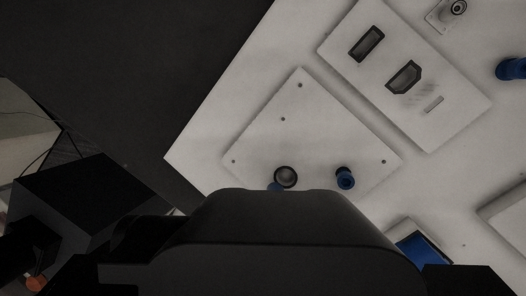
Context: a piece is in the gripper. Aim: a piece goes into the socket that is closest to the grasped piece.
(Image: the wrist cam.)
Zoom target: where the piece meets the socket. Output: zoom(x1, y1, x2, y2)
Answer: zoom(220, 140, 320, 240)
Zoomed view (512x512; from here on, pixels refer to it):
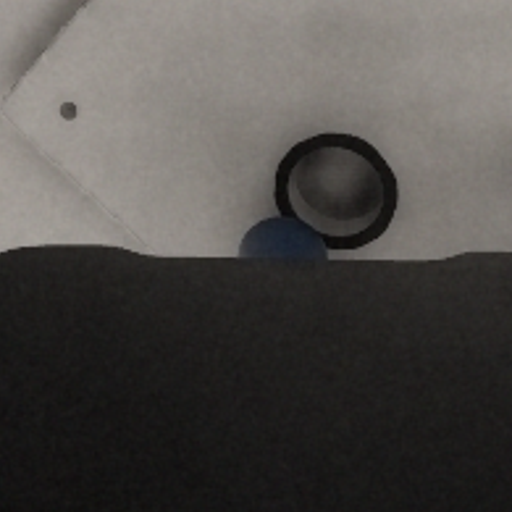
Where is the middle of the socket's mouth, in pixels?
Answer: [335, 193]
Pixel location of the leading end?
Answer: [282, 258]
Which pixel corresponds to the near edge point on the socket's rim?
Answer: [351, 150]
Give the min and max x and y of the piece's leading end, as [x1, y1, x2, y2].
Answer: [237, 215, 327, 300]
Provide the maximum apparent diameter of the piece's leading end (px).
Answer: 91 px
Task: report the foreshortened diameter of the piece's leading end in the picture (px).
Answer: 85 px
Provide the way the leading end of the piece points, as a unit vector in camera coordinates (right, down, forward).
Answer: [0.06, -0.18, 0.98]
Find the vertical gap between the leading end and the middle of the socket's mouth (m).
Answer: 0.0035 m
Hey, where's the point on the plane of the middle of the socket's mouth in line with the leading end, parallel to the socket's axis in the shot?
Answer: [285, 250]
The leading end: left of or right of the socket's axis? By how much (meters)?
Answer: left, 0.0046 m
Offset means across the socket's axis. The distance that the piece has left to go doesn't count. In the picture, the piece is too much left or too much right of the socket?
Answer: Too much left
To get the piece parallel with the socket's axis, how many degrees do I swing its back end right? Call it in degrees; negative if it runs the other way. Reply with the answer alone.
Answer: -7.4
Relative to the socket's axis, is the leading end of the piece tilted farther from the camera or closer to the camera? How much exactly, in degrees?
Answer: farther, 7.4°
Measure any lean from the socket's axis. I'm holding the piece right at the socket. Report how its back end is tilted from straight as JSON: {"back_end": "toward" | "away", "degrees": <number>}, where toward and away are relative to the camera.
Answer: {"back_end": "toward", "degrees": 7.4}
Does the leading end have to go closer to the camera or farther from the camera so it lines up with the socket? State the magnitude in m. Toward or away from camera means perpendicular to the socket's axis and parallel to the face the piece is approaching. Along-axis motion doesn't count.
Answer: closer, 0.0138 m
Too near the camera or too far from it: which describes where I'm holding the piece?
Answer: Too far from it.
